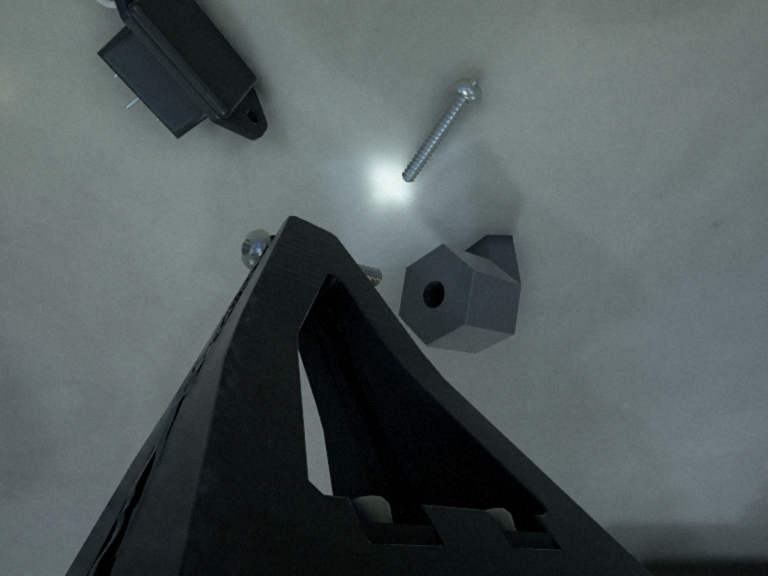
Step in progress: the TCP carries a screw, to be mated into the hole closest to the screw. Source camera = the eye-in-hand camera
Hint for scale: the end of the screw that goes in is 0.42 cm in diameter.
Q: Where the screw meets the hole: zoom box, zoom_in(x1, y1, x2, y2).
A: zoom_in(300, 210, 490, 400)
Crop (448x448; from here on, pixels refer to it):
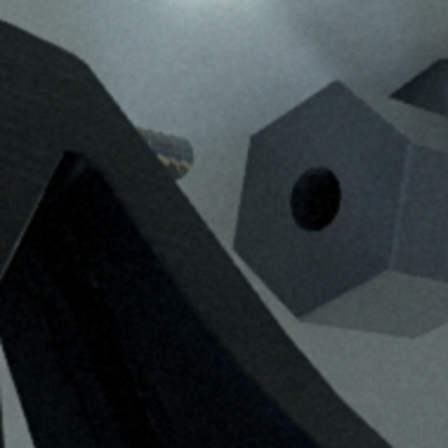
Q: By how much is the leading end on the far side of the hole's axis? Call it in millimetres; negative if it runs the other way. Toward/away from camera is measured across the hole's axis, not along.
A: -8
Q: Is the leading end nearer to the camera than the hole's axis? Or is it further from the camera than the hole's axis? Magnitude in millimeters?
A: Nearer, 8 mm
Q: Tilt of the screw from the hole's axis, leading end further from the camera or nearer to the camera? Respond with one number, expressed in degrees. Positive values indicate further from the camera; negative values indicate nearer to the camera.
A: 0
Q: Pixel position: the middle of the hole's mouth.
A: x=315, y=199
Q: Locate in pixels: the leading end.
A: x=185, y=160
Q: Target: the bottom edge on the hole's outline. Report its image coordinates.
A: x=307, y=231
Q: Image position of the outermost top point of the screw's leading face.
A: x=190, y=139
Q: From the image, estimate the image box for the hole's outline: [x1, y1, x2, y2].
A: [290, 166, 341, 231]
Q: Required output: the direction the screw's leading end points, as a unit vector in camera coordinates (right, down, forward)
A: [0.71, 0.15, 0.68]
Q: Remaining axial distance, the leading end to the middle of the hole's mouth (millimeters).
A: 28 mm
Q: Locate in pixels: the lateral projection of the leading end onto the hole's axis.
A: x=132, y=153
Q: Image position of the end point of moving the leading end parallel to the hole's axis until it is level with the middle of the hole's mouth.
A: x=369, y=206
